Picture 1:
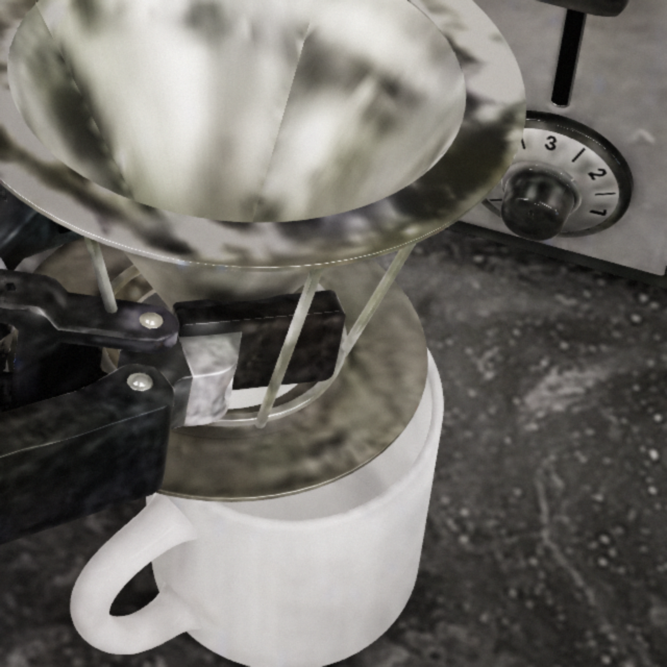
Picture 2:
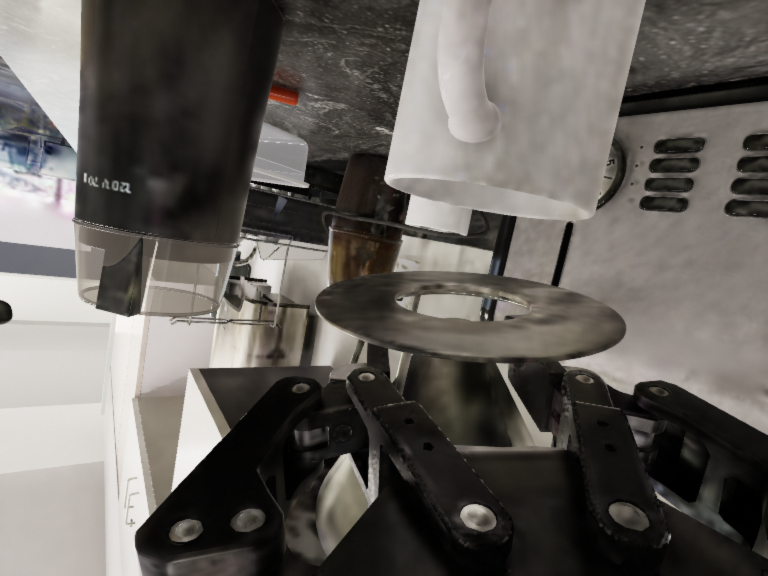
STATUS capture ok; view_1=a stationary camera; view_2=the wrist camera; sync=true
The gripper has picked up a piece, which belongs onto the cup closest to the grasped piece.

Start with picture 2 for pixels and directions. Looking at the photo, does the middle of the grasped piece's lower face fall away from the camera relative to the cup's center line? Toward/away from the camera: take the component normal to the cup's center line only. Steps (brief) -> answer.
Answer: Picture 2: leading end at [461, 299], cup at [483, 200]
Picture 1: leading end at [218, 345], cup at [290, 395]
Let g be the gap along the axis, d the offset away from picture 2's camera, and s the offset to the right in picture 2
s ≈ -0.2 mm
In picture 2 it looks 34.1 mm out along the axis: 0.99 g + 0.12 d = 34.1
In picture 1 it looks -17.7 mm across the axis (right is positive): 0.85 d - 0.52 s = -17.7
Solving: g = 37.0 mm, d = -20.9 mm
Answer: No
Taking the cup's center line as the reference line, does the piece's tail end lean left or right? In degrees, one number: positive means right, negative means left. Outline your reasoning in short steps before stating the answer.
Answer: Leading end at [461, 299]
50 mm back along its center line: [451, 428]
If it were straight, that would be at [432, 434]
The difference has a component of 18.2 px right
At about 2.77 px/mm, that's 18.2 / 2.77 = 6.6 mm
Its tail end leans asin(6.6 / 50) = 8° that way, so its leading end points left
Answer: 8
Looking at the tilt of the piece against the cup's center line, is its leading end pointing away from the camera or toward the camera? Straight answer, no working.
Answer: Toward
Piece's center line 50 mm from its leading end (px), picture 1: [232, 184]
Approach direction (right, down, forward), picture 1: [-0.04, 0.58, 0.81]
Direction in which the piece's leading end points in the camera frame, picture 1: [-0.10, 0.72, 0.69]
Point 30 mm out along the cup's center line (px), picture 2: [467, 277]
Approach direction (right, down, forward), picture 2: [0.19, -0.97, -0.12]
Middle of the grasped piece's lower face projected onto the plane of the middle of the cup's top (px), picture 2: [484, 193]
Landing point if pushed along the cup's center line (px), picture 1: [219, 429]
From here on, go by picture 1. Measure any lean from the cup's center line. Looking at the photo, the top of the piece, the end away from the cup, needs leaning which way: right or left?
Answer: left
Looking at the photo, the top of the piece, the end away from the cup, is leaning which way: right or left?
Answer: right
